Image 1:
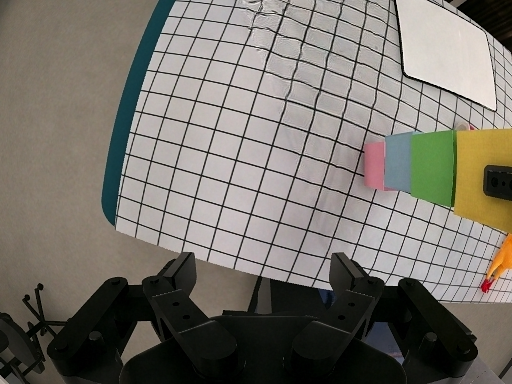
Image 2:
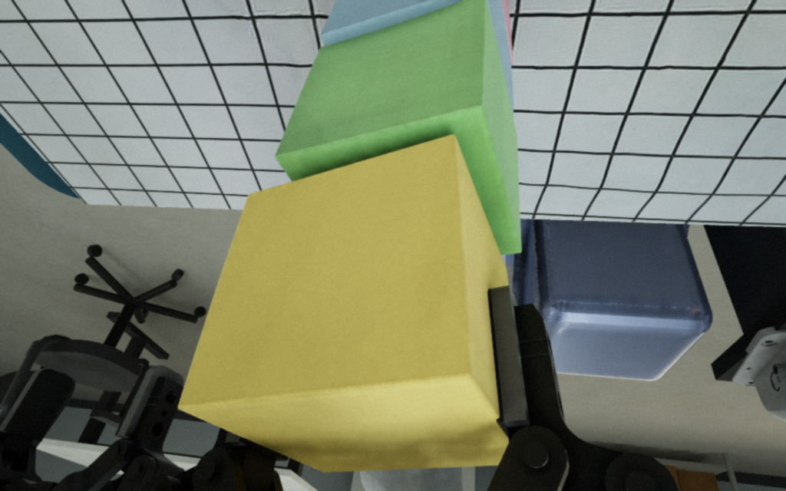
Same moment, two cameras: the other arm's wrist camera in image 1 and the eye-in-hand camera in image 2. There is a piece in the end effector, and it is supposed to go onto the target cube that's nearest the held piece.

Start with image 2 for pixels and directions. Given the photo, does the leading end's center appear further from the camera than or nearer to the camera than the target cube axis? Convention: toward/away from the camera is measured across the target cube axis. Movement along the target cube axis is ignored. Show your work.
Image 2: leading end at [388, 234], target cube at [406, 210]
Image 1: leading end at [477, 173], target cube at [475, 169]
Let g be the gap along the axis, d the offset away from image 2's camera, and s the offset to the right in image 2
s ≈ -5.0 mm
In image 2 it looks 9.6 mm out along the axis: 0.75 g + 0.66 d + 0.01 s = 9.6
In image 1 it looks 1.6 mm out along the axis: 0.78 g - 0.28 d + 0.57 s = 1.6
Solving: g = 7.8 mm, d = 5.8 mm
Final answer: further
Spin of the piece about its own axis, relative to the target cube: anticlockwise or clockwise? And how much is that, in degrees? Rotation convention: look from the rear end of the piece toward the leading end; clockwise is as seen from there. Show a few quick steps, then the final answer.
Across its leading end, its midline runs from [303, 253] to [485, 211]
Matched to the target cube, that would run from [303, 252] to [485, 212]
So it's rolled about 1° anticlockwise
Final answer: anticlockwise, 1°
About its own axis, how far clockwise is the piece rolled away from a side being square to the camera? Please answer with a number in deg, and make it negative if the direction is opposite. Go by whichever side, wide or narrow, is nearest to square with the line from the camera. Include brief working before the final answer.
Across its leading end, its midline runs from [303, 253] to [485, 211]
Square to the camera, that would run from [289, 227] to [485, 240]
So it's rolled about 26° anticlockwise
Final answer: -26
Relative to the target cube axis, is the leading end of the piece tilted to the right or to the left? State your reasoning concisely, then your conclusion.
Leading end at [388, 234]
50 mm back along its center line: [379, 364]
If it were straight, that would be at [365, 364]
The difference has a component of 14.2 px to the right
At about 3.37 px/mm, that's 14.2 / 3.37 = 4.2 mm
Its rear end leans asin(4.2 / 50) = 5° that way, so its leading end points to the left
Final answer: left
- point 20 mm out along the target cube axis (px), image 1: [490, 171]
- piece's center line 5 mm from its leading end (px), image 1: [481, 173]
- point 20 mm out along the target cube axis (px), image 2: [399, 254]
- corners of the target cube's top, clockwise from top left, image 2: [269, 158], [482, 106], [523, 254], [358, 273]
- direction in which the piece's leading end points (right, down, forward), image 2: [0.04, -0.79, 0.61]
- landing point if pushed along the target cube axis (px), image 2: [390, 217]
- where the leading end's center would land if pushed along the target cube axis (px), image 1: [471, 172]
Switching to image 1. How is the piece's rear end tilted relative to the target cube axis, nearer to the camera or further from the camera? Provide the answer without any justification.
further
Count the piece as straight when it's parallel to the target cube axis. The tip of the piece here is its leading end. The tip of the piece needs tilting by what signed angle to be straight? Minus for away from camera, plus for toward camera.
-5°
